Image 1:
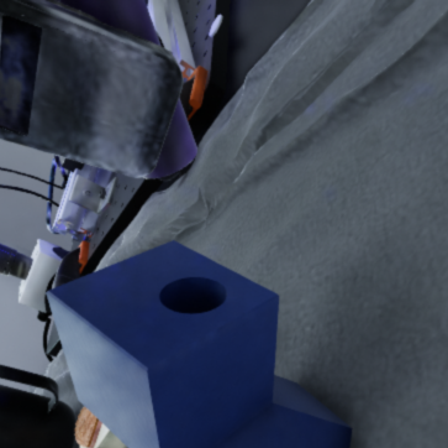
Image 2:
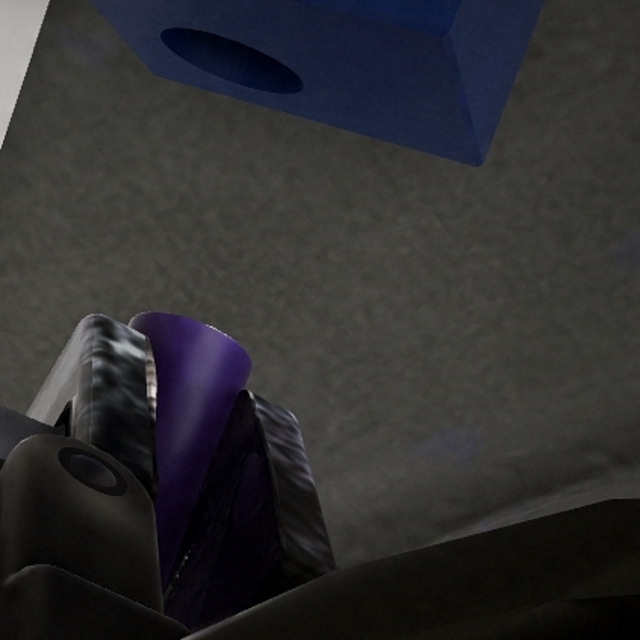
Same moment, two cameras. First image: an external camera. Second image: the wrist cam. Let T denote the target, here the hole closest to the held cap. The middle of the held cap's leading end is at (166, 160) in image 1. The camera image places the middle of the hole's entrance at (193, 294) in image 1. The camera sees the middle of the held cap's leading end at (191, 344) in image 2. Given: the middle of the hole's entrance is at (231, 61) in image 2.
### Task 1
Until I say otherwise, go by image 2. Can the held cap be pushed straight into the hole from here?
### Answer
Not yet. Swing the held cap's tail end 18° away from the viewer, pivoting on its leading end. Shift the held cap 0.007 m to the left and 0.002 m away from the viewer. Then slide it straight in.
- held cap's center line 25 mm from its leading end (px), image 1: (114, 31)
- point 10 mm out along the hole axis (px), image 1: (190, 258)
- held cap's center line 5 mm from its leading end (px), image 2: (175, 383)
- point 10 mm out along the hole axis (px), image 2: (200, 146)
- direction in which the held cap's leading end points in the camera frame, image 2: [0.36, -0.89, 0.29]
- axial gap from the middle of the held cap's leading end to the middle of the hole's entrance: 0.031 m
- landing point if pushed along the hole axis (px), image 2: (289, 79)
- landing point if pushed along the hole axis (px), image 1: (178, 283)
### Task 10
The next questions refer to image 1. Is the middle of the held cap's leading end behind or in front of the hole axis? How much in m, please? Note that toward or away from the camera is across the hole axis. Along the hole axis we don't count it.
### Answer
behind, 0.006 m
